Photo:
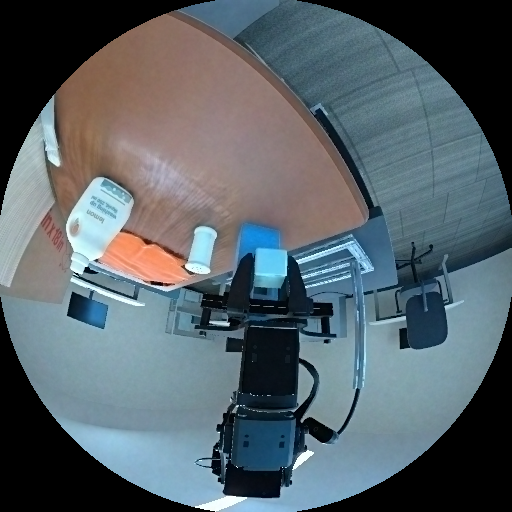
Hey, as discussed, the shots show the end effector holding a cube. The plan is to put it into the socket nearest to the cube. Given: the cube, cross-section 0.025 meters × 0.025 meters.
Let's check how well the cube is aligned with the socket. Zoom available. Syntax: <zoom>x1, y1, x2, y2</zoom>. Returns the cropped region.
<zoom>220, 240, 320, 340</zoom>
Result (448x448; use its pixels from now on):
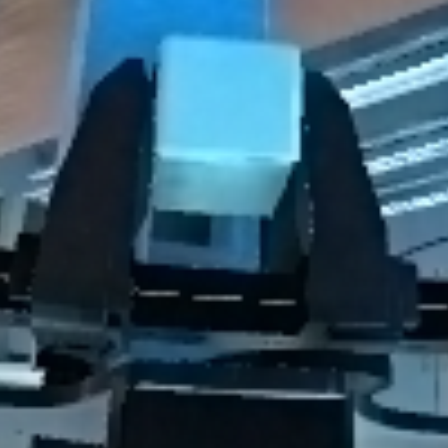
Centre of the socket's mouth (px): [170, 176]
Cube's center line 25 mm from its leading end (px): [230, 94]
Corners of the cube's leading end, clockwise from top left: [159, 97], [279, 106], [279, 220], [149, 211]
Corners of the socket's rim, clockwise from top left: [112, 103], [237, 126], [230, 250], [97, 231]
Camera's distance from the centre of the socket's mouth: 17.1 cm
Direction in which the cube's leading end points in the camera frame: [-0.03, 0.52, 0.86]
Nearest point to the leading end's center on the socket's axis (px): [193, 152]
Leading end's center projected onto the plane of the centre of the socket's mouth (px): [192, 180]

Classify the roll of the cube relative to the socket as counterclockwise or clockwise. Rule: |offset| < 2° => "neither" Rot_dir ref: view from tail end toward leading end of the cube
neither

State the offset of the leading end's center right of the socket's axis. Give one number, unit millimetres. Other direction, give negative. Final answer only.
4.8

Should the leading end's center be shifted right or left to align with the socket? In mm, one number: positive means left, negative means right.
4.8

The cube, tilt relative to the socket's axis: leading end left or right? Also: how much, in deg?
Right, 13°

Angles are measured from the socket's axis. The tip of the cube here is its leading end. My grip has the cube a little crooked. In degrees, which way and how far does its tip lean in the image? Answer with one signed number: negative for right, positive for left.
-13°
